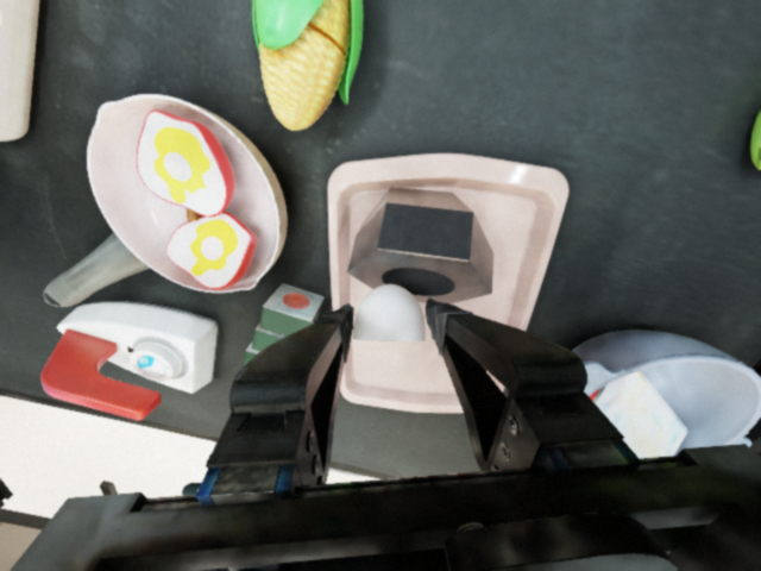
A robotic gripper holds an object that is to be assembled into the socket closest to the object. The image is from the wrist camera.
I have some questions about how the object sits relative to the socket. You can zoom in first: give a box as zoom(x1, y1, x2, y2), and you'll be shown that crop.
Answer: zoom(260, 130, 510, 380)
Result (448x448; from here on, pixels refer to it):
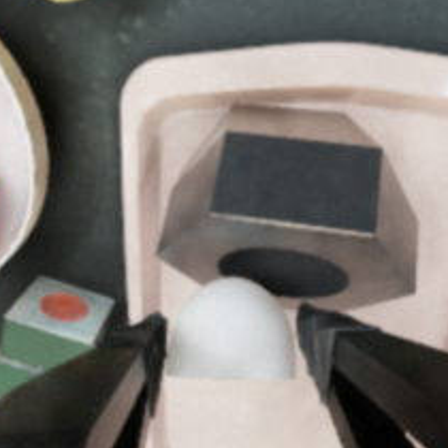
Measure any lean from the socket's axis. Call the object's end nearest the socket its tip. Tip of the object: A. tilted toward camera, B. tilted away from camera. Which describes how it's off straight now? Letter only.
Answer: A
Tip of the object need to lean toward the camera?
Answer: No
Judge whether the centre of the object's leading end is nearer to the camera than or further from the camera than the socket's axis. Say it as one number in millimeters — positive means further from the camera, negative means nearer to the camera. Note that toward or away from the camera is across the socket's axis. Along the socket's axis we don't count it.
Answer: -3
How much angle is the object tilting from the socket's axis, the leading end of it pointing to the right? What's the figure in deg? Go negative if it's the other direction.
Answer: -8
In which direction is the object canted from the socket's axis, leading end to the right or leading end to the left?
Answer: Left
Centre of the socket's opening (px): [281, 275]
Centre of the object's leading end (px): [233, 277]
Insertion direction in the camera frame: [0.18, -0.93, 0.33]
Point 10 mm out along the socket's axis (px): [276, 306]
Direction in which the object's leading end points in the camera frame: [0.03, -0.98, 0.18]
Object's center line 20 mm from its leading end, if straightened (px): [221, 340]
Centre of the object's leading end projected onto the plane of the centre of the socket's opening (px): [235, 265]
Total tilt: 12°
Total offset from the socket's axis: 15 mm
